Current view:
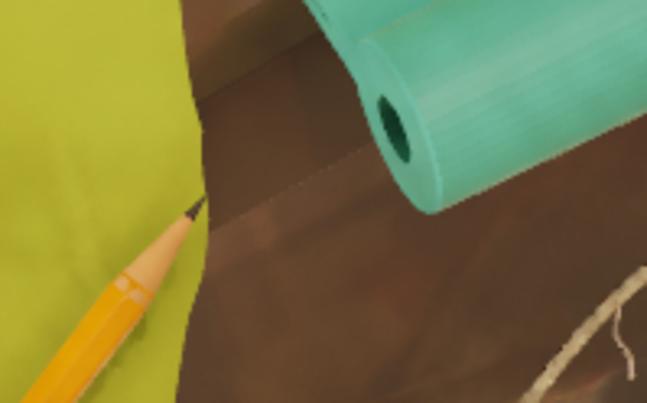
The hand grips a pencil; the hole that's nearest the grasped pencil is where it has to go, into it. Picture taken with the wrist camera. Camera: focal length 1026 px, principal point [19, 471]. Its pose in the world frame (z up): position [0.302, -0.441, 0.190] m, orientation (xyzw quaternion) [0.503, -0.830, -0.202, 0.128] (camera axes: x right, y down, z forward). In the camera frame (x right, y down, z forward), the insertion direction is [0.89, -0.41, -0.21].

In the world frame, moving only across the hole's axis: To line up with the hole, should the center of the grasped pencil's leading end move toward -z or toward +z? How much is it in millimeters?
+z, 4 mm
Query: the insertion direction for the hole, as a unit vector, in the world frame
[0.00, -1.00, 0.00]
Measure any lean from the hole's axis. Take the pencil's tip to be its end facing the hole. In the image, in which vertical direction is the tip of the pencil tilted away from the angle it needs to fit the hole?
Up
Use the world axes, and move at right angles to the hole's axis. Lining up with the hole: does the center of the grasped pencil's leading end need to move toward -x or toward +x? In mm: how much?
-x, 3 mm
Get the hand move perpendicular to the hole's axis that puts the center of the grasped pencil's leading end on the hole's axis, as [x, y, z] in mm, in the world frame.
[-2.6, 0.0, 3.7]
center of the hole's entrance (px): [394, 129]
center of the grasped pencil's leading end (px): [204, 196]
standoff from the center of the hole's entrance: 27 mm
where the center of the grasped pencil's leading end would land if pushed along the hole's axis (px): [379, 108]
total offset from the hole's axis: 5 mm
